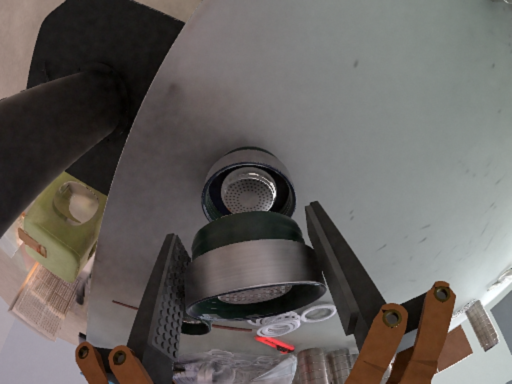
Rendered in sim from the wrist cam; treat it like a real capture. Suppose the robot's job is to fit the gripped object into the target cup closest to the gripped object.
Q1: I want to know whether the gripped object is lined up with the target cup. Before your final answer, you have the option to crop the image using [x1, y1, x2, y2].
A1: [50, 84, 350, 384]
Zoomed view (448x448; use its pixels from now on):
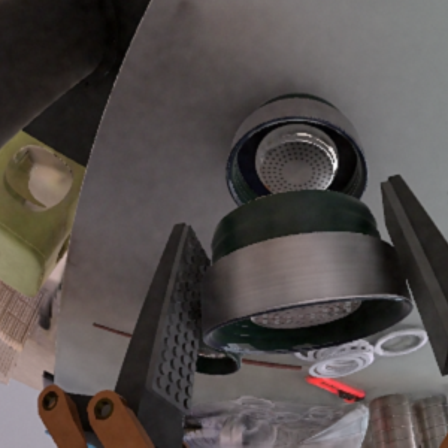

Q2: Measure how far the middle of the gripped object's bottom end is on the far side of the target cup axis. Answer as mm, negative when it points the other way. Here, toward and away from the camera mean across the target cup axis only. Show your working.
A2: Leading end at (294, 236), target cup at (297, 181)
Gap along the axis ≈ 41.9 mm
Pushed straight in, it lands at (294, 170)
Its miss has a component of 10.2 px to the near side
Scale that way ≈ 1.73 px/mm
Offset = 10.2 / 1.73 = 5.9 mm
Answer: -5.9

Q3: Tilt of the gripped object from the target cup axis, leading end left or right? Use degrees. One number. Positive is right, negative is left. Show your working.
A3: Leading end at (294, 236)
30 mm back along its center line: (306, 314)
If it were straight, that would be at (293, 305)
The difference has a component of 13.2 px right
At about 3.13 px/mm, that's 13.2 / 3.13 = 4.2 mm
Its back end leans asin(4.2 / 30) = 8° that way, so its leading end points left
Answer: -8

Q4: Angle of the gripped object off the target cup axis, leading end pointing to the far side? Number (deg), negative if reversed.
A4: -15
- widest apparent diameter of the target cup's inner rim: 135 px
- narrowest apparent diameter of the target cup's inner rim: 110 px
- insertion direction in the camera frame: [-0.02, -0.56, 0.83]
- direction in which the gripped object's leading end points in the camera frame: [-0.16, -0.75, 0.64]
